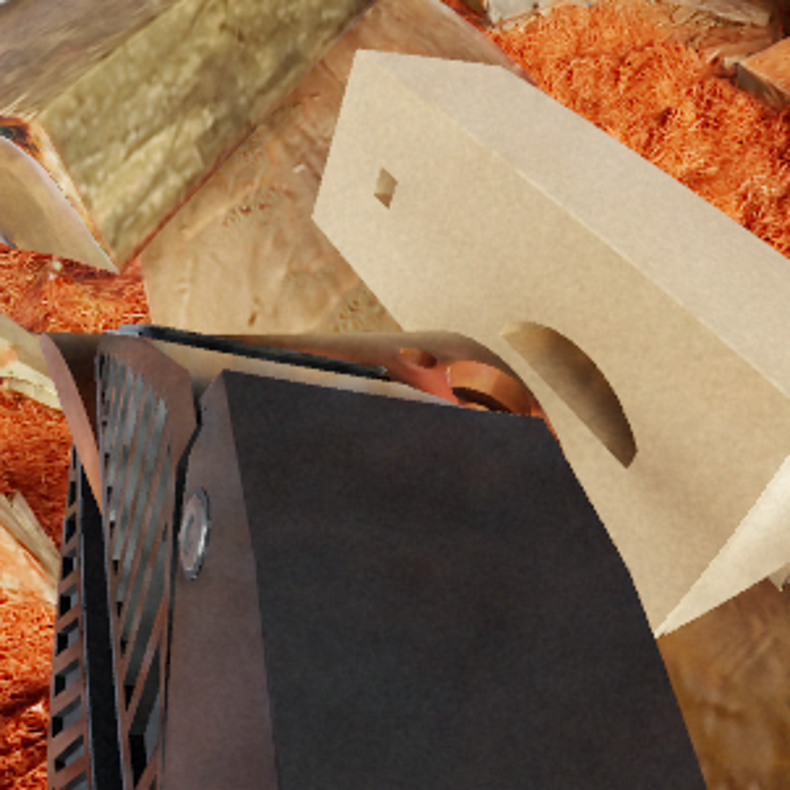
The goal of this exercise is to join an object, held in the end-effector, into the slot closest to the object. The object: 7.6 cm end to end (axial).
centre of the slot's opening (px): x=571, y=374
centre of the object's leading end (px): x=505, y=382
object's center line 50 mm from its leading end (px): x=255, y=404
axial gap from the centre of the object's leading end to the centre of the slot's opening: 10.8 mm
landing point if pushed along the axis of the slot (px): x=550, y=375
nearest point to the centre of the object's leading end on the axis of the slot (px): x=526, y=382
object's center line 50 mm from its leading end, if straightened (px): x=231, y=419
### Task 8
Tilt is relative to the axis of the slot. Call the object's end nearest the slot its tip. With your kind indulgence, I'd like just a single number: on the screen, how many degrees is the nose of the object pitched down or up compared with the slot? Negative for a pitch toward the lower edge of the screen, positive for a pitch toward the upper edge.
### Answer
-2°
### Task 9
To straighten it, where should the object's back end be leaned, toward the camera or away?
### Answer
It should be leaned away from the camera.
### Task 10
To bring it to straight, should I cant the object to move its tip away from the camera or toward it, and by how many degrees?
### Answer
Tip toward the camera, 9°
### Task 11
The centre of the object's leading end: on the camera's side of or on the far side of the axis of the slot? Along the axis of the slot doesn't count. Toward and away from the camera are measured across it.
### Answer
far side
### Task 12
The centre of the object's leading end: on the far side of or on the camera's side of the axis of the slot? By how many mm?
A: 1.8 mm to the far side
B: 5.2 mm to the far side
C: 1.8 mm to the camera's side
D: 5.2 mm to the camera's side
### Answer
B
